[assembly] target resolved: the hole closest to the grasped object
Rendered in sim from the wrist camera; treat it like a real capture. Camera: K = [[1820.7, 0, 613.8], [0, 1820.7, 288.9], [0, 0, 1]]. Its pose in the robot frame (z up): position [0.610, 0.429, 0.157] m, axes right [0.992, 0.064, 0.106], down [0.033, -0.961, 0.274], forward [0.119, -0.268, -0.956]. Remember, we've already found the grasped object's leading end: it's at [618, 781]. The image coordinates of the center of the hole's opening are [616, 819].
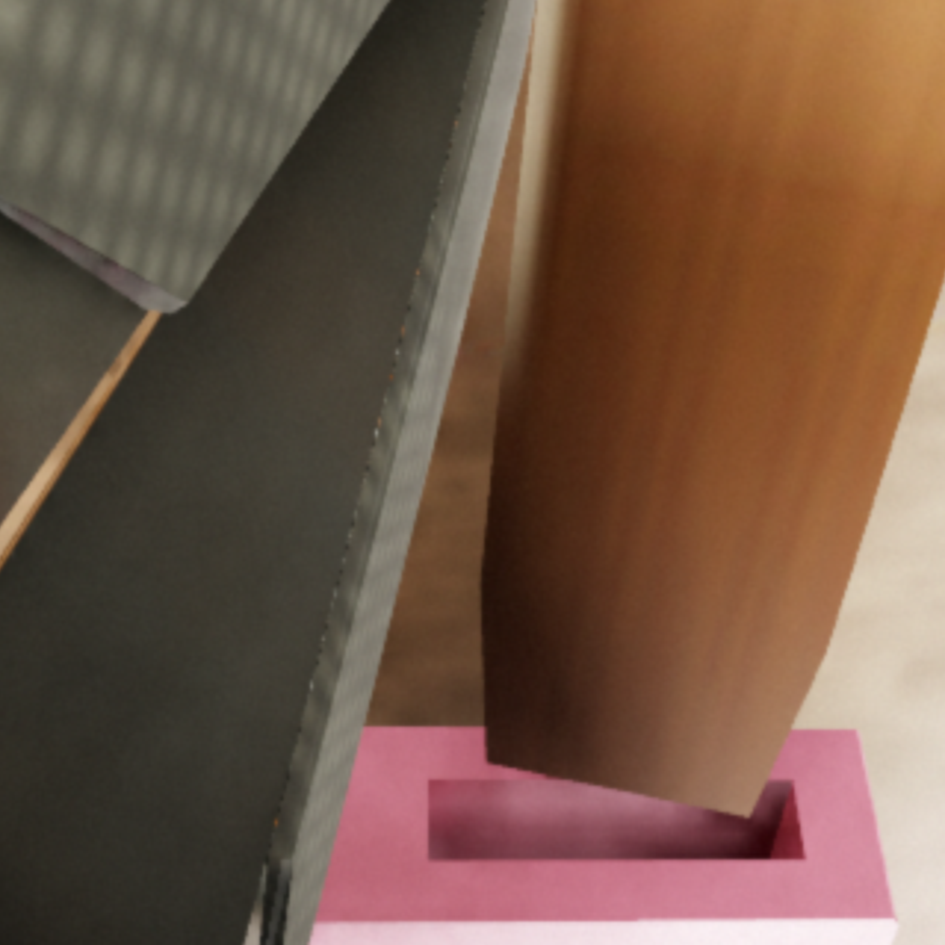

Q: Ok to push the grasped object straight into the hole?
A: No. Turn the grasped object 13 degrees counterclockwise, as seen from its rear end. Then push it straight in.

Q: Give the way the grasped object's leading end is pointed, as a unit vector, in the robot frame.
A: [-0.01, -0.89, -0.45]

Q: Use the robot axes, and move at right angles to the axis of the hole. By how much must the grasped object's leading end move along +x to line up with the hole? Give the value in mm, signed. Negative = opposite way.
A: 0.7

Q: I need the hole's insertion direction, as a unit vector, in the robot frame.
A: [0.00, -0.90, -0.43]

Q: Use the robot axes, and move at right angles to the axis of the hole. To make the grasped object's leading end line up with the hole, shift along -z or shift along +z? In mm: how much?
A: -z, 1.4 mm

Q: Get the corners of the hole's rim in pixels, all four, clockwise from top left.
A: [428, 779], [792, 780], [805, 860], [427, 860]

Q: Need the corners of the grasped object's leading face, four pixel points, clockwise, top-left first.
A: [488, 746], [753, 800], [751, 817], [484, 762]

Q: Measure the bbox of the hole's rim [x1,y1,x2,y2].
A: [427, 779, 805, 860]

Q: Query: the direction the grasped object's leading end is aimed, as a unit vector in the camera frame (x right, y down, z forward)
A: [-0.11, 0.73, 0.67]

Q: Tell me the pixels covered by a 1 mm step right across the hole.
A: 13.4

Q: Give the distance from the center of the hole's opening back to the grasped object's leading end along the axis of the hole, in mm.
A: 7.3 mm

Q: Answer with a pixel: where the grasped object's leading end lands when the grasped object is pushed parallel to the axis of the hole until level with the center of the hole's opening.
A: [608, 838]
